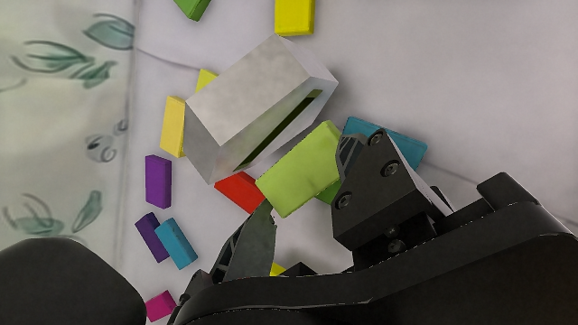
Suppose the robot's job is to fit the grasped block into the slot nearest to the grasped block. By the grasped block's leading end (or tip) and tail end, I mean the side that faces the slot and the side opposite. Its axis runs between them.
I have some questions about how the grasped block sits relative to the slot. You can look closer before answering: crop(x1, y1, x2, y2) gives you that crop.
crop(180, 70, 370, 260)
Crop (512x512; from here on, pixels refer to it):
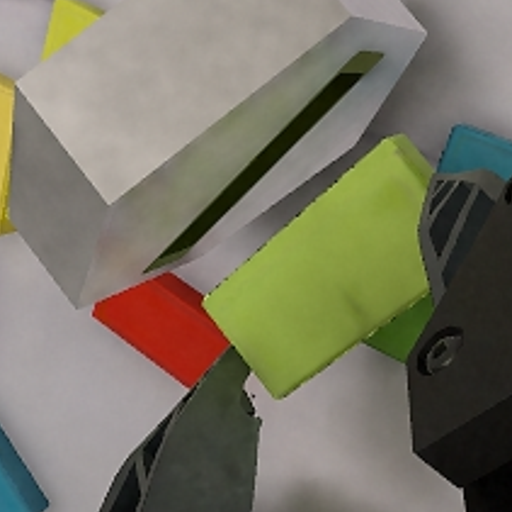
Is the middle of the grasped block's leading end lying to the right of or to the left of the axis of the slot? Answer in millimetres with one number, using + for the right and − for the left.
-0.1
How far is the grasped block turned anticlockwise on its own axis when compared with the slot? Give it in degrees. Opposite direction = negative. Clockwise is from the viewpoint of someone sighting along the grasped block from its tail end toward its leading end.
-1
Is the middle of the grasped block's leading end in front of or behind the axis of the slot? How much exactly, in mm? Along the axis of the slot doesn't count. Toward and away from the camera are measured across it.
Unclear from this view: somewhere between 10.0 mm in front and 2.0 mm behind. A closer look or another angle would help.
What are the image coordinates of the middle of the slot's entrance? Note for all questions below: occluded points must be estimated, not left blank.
(255, 171)
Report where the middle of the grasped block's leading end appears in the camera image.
(295, 220)
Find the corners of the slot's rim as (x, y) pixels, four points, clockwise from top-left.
(340, 72), (365, 72), (191, 246), (156, 260)
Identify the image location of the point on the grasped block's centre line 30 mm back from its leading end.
(377, 325)
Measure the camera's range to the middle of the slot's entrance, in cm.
16.5 cm
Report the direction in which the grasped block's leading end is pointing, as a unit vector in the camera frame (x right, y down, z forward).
[-0.62, -0.78, 0.08]
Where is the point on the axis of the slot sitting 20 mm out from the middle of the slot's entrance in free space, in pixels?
(309, 237)
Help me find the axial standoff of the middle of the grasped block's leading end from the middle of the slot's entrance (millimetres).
15.3 mm
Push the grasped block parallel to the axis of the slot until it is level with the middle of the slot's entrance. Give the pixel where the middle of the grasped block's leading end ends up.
(253, 169)
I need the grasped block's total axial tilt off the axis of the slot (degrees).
2°
